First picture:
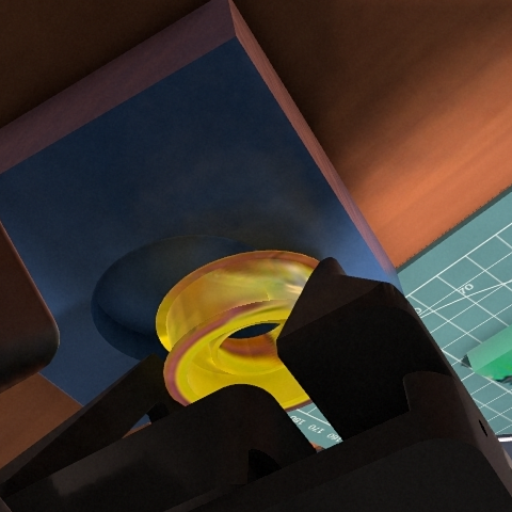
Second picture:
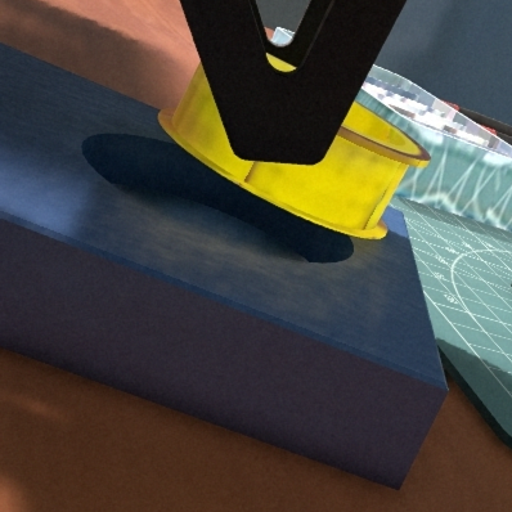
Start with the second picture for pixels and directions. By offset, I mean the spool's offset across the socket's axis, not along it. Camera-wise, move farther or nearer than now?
Nearer

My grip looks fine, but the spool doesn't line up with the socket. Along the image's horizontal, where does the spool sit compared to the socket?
To the right of it.

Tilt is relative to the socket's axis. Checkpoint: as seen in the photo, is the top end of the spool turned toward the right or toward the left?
right
